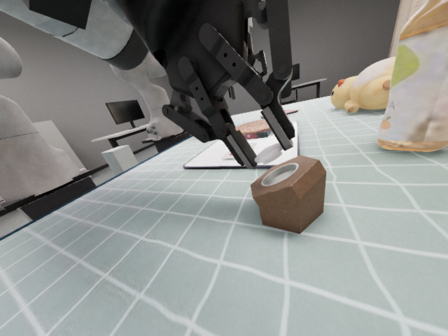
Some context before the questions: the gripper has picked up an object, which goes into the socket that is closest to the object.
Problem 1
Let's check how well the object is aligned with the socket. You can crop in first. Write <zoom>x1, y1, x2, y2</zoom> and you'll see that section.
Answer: <zoom>230, 120, 330, 220</zoom>
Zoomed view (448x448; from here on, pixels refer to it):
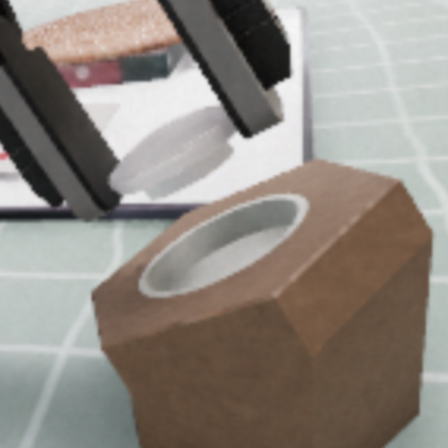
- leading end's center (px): [190, 174]
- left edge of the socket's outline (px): [146, 282]
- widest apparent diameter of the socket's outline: 171 px
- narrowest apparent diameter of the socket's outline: 53 px
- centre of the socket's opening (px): [217, 244]
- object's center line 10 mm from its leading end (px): [164, 133]
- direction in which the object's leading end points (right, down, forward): [0.56, 0.83, 0.08]
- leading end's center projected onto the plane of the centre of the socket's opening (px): [230, 237]
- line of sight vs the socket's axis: 71 degrees
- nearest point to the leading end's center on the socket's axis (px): [177, 181]
